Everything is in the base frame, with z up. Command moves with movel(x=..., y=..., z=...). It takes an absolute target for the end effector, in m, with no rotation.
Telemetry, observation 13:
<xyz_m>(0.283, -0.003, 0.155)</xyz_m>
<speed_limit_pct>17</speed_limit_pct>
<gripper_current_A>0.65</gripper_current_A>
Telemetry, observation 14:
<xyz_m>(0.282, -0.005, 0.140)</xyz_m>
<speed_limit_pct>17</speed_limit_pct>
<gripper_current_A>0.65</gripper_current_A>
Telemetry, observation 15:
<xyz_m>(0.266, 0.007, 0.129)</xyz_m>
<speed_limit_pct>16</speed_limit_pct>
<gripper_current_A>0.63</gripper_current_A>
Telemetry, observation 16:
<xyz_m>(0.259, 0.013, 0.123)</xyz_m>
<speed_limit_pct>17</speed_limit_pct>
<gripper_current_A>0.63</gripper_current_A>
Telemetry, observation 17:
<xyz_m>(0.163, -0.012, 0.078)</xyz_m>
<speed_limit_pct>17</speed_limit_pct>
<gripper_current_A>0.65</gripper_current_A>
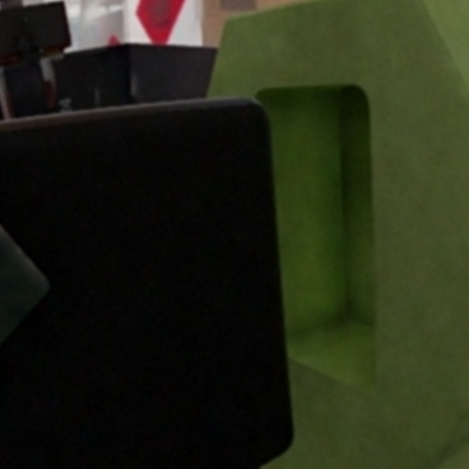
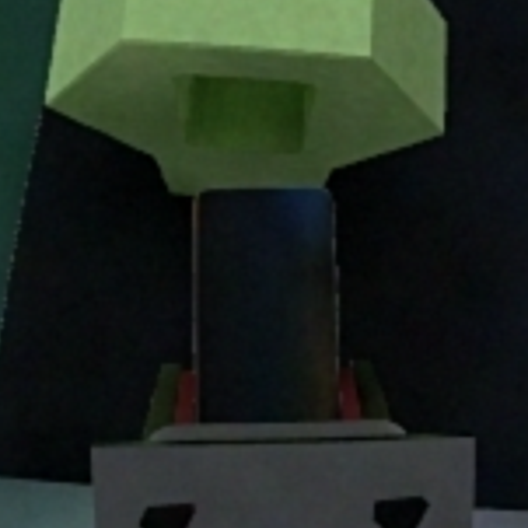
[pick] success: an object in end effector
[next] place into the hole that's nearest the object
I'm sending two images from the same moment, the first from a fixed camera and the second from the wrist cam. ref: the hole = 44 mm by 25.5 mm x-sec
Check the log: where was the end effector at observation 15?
(0.266, 0.007, 0.129)
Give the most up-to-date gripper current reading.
0.65 A
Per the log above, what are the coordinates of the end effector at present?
(0.163, -0.012, 0.078)
